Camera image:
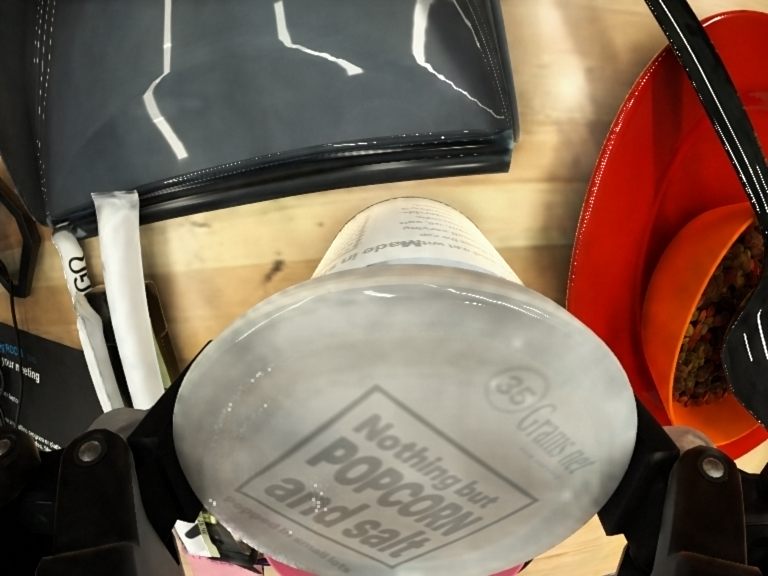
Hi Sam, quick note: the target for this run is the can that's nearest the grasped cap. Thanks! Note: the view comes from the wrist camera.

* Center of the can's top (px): (417, 410)
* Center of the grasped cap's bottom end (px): (404, 469)
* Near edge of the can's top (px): (415, 256)
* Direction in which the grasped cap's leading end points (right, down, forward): [0.04, -0.43, 0.90]
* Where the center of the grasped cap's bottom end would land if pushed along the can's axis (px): (405, 387)
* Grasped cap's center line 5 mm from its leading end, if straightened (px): (403, 490)
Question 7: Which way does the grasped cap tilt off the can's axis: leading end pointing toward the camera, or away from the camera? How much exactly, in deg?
Toward, 5 deg
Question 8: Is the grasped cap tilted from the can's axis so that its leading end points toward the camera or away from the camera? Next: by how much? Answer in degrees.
Toward, 5 deg
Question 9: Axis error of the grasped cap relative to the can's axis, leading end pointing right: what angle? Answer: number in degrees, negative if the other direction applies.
0
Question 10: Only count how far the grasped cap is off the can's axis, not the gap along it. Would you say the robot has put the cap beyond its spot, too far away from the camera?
No
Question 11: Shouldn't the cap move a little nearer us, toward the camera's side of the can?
No
